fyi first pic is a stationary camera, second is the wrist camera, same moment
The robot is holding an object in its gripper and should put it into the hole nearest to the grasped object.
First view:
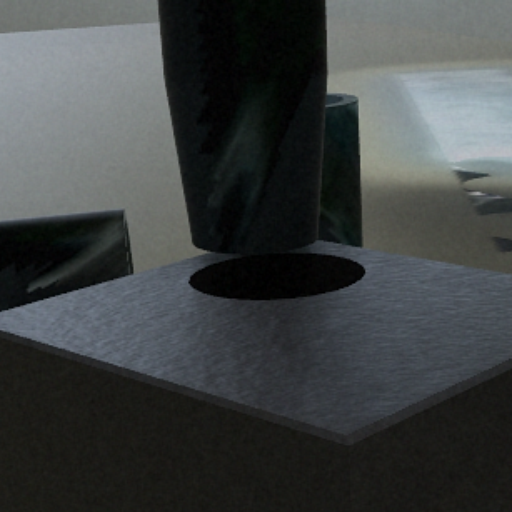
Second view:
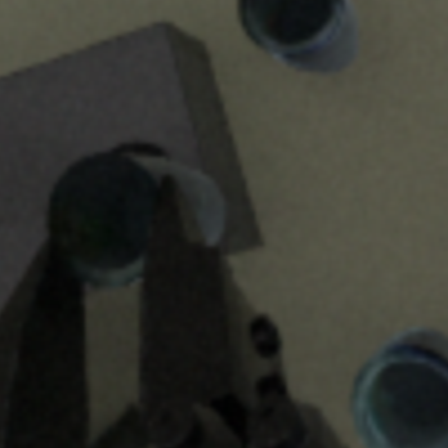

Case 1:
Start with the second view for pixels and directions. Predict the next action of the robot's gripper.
Shift the object 0.0039 m toward the top of the picture and 0.0132 m to the far side. Then push it straight in.
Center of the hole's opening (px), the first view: [277, 274]
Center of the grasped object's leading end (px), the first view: [255, 239]
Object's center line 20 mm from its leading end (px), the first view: [247, 103]
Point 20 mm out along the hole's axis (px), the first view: [267, 131]
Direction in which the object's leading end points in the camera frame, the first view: [0.02, 0.94, 0.35]
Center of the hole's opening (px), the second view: [136, 194]
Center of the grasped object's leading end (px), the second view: [186, 211]
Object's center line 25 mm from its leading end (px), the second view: [152, 214]
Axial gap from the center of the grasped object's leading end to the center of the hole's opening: 0.0020 m
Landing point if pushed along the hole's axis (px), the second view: [189, 211]
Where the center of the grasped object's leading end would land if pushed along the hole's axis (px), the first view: [256, 252]

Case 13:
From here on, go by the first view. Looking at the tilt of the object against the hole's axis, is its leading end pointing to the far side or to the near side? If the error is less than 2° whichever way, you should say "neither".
neither
